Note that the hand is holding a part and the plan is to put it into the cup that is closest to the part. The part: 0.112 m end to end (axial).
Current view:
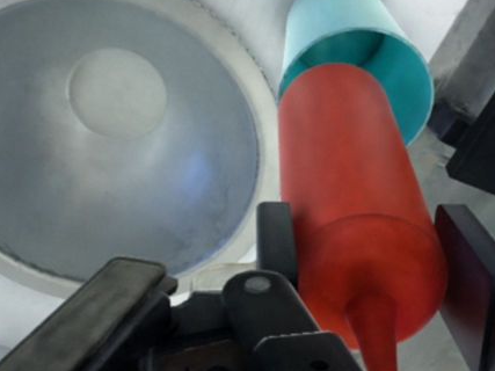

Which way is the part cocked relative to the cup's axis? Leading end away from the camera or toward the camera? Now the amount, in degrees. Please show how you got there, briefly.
If it were straight, the part would be seen about 27° from end-on
It's seen about 26° from end-on
Its tail end leans 27 - 26 = 1° toward the camera, so its leading end points away from the camera
Answer: 1° away

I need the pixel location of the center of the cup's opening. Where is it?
(355, 101)

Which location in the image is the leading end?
(332, 112)

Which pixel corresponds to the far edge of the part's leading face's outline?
(343, 159)

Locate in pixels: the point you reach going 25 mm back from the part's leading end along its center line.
(340, 151)

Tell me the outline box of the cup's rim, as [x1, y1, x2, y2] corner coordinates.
[280, 30, 430, 166]

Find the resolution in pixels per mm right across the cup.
3.2

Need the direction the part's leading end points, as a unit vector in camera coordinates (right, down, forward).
[0.03, -0.52, 0.85]

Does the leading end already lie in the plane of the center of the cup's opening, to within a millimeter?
No

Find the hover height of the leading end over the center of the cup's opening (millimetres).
5.3

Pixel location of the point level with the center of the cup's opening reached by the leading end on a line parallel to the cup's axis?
(331, 105)

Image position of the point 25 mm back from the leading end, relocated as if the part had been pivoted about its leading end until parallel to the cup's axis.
(340, 152)

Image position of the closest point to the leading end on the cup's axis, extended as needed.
(357, 109)
